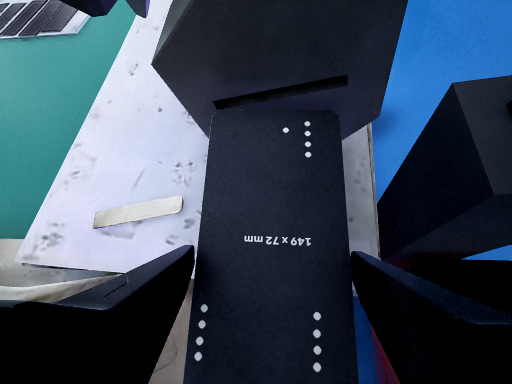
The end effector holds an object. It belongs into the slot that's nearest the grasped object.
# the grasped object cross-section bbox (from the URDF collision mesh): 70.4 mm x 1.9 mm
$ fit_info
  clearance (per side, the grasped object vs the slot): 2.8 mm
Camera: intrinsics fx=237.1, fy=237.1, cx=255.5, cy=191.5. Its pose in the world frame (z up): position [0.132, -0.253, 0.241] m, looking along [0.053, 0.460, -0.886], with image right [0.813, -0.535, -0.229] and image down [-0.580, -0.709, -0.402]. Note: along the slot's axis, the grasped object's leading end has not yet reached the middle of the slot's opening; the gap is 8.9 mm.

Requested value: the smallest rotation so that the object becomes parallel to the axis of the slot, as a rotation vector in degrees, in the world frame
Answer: [-5, 4, 1]
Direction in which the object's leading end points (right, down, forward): [0.04, -0.96, 0.29]

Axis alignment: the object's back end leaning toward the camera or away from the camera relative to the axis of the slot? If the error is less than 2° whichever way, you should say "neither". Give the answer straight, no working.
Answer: Away

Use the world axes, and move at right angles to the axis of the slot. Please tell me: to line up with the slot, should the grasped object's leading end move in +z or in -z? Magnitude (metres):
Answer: +z, 0.0027 m
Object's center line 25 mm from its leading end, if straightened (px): (273, 147)

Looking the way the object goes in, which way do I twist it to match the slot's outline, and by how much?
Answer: Counterclockwise, 14°

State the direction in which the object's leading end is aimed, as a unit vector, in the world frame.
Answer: [0.60, 0.79, 0.12]

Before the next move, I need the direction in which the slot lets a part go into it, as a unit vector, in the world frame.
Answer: [0.59, 0.81, 0.00]
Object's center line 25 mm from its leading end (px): (274, 150)
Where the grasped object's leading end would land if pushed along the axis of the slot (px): (275, 97)

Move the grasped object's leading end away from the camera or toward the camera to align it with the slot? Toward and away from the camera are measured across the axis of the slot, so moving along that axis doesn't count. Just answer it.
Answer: Toward

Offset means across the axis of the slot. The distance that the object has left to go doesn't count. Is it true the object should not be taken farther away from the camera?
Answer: Yes
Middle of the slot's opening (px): (276, 93)
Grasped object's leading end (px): (274, 109)
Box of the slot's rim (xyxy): [212, 74, 348, 109]
